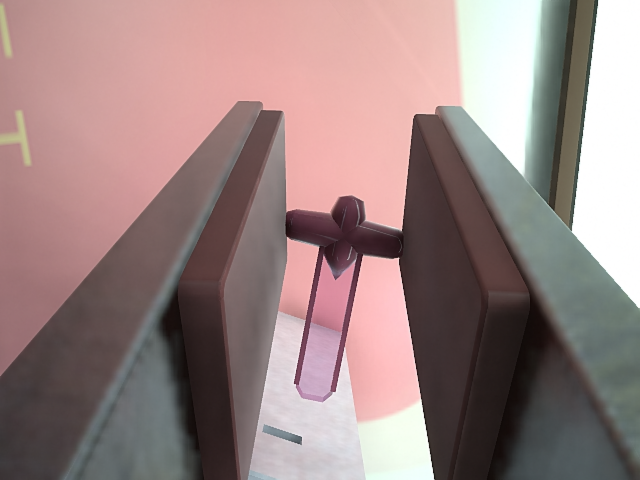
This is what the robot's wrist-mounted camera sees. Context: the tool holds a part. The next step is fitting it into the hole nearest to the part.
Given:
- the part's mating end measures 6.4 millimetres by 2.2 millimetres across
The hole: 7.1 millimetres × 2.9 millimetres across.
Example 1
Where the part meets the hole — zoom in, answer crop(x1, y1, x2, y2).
crop(150, 130, 500, 480)
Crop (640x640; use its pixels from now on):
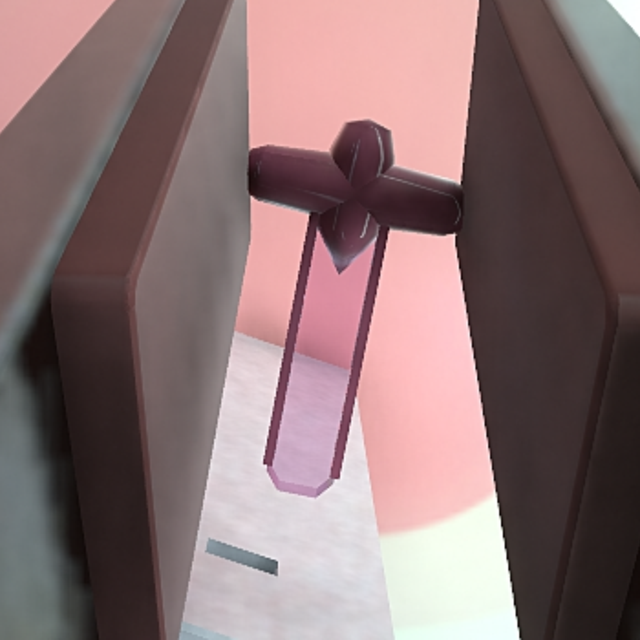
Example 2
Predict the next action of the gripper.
Tilt the part's rear end 8.9° right, pivoting on its leading end. Twist it 3.6° counterclockwise, as seen from its rear end. Shift the part 2.5 mm left and 9.8 mm away from the camera. Then slide it straight in.
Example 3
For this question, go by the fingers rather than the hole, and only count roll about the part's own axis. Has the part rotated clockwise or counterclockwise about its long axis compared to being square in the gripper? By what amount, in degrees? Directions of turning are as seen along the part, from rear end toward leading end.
1.5° clockwise
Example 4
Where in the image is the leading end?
(297, 489)
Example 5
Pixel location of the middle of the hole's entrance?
(242, 556)
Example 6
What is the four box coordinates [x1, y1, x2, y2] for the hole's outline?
[205, 537, 278, 576]
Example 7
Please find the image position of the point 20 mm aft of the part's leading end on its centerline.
(342, 257)
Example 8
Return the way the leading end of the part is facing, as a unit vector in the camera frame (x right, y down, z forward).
[-0.18, 0.97, 0.14]
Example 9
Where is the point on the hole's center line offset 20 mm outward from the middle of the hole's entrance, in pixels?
(313, 363)
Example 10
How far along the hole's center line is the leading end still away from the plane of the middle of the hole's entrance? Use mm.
12.3 mm
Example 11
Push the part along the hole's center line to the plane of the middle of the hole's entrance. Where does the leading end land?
(248, 619)
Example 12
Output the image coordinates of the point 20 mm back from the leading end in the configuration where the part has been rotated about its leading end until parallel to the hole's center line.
(380, 266)
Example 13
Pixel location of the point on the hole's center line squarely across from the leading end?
(285, 439)
